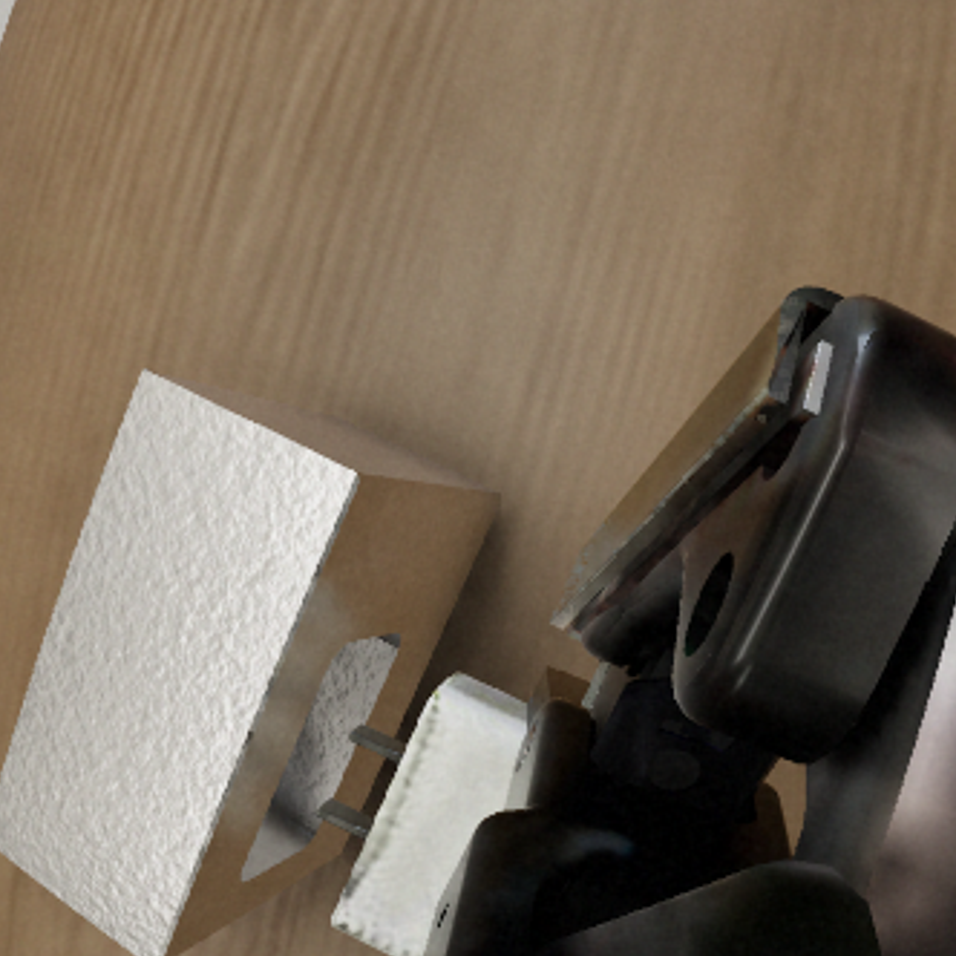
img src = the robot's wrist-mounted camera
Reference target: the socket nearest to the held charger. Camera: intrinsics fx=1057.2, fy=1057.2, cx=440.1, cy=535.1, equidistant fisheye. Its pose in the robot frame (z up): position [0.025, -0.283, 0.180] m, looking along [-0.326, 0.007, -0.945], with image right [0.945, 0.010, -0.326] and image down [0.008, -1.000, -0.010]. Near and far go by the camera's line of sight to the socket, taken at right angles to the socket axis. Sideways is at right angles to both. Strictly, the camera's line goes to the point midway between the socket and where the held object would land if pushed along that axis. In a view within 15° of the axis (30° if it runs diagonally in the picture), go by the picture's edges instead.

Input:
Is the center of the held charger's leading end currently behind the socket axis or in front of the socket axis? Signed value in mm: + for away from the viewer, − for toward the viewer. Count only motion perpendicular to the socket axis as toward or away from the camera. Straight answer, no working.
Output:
-10
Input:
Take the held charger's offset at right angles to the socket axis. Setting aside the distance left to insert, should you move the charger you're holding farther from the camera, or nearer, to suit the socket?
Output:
Farther
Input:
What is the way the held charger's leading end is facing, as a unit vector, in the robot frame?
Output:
[-0.91, 0.39, 0.15]
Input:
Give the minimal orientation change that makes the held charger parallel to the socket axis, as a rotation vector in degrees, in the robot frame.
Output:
[-4, -8, -1]
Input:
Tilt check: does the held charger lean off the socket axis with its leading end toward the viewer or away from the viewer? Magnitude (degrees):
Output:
8 degrees toward
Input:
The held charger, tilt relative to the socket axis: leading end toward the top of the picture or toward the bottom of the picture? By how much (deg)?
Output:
4 degrees down
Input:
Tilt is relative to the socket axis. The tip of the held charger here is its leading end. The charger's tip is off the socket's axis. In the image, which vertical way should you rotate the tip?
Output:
Up
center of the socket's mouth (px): (323, 755)
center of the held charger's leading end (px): (338, 768)
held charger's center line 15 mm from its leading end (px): (432, 814)
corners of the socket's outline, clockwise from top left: (337, 645), (407, 629), (312, 843), (234, 888)
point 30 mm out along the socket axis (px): (491, 852)
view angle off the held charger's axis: 81 degrees
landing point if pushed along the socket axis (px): (304, 748)
